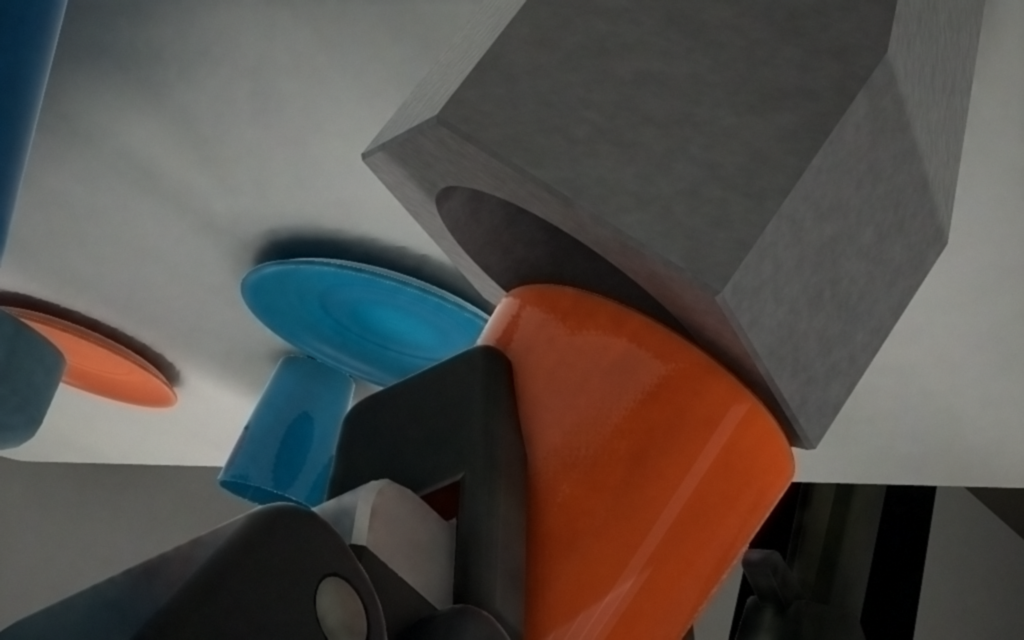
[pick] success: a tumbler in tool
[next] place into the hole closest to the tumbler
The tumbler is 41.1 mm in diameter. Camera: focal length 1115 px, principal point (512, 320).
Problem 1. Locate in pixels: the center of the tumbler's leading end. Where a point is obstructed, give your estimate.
(640, 394)
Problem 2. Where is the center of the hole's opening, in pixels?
(573, 297)
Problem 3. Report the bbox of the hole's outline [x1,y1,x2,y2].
[435, 186, 719, 399]
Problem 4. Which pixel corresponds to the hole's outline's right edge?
(715, 397)
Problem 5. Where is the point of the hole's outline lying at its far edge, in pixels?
(557, 332)
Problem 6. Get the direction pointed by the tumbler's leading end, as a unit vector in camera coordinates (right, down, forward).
[0.54, -0.76, 0.37]
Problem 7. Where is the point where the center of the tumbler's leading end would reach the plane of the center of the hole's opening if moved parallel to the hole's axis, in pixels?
(660, 364)
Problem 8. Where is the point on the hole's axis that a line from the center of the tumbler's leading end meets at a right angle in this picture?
(551, 327)
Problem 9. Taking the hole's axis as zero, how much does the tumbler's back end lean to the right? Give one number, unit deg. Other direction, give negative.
1.4
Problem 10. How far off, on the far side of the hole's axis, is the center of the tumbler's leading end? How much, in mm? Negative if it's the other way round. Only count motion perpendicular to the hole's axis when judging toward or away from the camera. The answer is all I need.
2.1
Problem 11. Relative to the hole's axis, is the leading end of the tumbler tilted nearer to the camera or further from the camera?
further
